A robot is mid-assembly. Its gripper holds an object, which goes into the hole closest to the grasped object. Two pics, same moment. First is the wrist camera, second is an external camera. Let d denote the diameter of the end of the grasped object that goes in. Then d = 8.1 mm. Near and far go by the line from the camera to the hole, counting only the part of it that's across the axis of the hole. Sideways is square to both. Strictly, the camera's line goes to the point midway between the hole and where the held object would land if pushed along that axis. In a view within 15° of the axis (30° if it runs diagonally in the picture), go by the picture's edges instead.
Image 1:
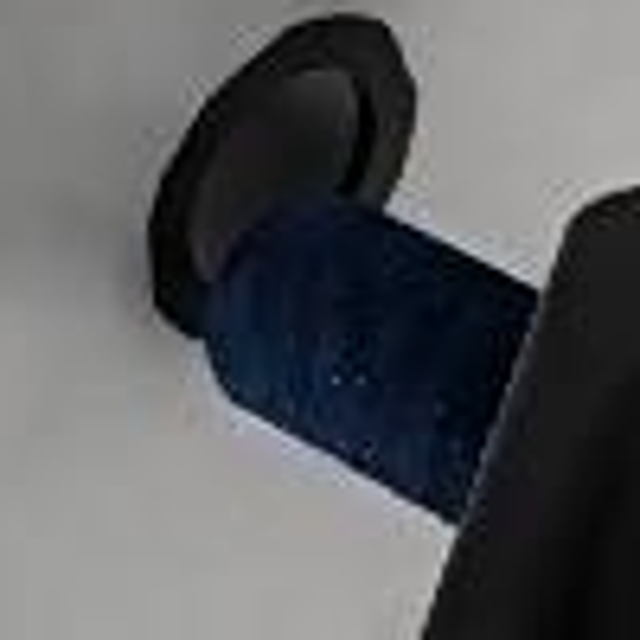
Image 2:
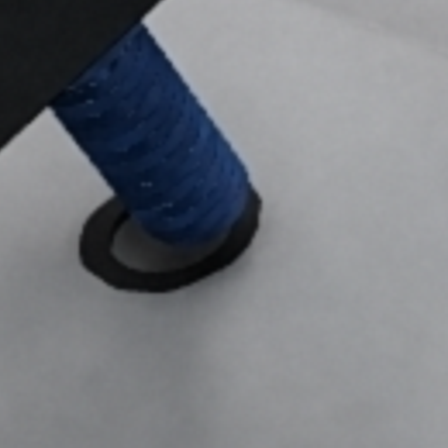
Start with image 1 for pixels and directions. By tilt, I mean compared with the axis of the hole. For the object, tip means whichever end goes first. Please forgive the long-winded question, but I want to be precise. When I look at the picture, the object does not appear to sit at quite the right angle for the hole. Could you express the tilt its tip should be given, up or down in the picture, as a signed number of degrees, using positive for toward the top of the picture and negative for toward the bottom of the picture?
+6°
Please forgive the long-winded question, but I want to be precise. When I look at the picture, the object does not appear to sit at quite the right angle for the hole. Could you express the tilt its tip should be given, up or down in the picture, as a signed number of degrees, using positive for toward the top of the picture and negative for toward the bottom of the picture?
+6°
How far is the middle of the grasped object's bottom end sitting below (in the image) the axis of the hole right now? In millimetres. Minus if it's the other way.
3.1
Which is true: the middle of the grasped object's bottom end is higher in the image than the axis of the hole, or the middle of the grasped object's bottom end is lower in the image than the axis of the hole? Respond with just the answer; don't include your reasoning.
Lower
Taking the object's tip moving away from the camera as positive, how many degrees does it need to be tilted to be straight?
-15°
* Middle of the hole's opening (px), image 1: x=284, y=181
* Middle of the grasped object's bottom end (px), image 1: x=297, y=302
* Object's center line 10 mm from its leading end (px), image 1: x=480, y=394
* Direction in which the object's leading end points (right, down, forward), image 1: [-0.57, -0.19, 0.80]
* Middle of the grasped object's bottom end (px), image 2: x=195, y=200
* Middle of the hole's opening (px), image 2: x=170, y=228
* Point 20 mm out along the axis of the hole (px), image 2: x=100, y=0
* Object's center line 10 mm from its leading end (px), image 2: x=130, y=114
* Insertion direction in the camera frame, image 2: [0.24, 0.73, 0.64]
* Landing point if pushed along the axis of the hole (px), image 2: x=207, y=238
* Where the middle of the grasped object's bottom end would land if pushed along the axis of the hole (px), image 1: x=228, y=252
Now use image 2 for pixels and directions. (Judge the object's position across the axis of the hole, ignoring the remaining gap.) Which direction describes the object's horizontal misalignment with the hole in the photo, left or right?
Right
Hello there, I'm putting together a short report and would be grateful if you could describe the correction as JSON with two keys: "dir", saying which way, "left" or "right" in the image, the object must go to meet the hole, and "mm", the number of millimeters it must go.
{"dir": "left", "mm": 2.2}
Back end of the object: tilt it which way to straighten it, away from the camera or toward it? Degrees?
Away from the camera, 8°
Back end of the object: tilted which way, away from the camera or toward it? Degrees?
Toward the camera, 8°
